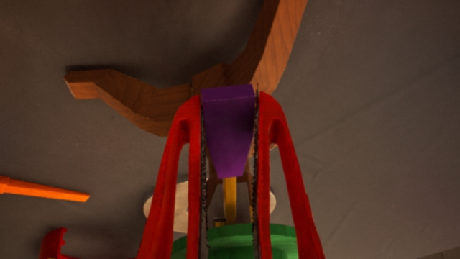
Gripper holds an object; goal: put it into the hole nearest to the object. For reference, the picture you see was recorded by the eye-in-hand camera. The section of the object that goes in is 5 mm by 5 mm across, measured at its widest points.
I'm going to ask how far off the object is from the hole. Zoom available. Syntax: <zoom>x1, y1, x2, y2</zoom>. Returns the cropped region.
<zoom>190, 159, 290, 259</zoom>
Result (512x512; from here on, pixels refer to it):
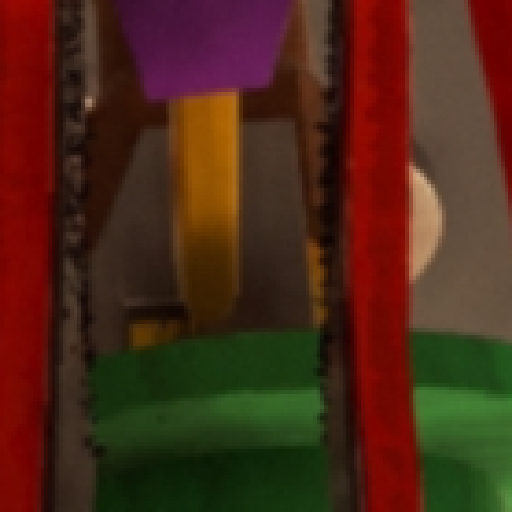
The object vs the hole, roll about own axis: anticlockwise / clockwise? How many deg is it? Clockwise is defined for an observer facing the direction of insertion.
anticlockwise, 3.9 degrees
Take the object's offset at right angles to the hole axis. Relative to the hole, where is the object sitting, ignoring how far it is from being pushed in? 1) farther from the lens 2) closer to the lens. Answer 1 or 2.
1
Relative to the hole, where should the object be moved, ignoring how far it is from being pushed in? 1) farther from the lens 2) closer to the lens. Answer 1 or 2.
2
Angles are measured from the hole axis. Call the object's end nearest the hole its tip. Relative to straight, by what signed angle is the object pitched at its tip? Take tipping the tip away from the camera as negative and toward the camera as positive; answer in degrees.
+7.7°
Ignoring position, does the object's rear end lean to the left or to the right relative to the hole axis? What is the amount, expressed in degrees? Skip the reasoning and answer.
left, 0.9 degrees
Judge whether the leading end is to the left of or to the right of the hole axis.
right
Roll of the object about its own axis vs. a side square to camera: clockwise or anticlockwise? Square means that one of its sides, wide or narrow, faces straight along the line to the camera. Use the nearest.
anticlockwise
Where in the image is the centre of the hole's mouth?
(162, 333)
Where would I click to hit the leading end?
(207, 300)
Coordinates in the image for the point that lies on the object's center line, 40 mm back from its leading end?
(202, 13)
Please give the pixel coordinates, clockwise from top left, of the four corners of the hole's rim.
(126, 303), (194, 299), (199, 364), (130, 369)
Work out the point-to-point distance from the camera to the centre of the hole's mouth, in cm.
17.9 cm
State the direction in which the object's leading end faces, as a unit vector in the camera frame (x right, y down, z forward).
[0.01, 0.68, 0.74]
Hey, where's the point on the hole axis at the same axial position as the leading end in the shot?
(162, 322)
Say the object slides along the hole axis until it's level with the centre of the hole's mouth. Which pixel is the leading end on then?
(207, 311)
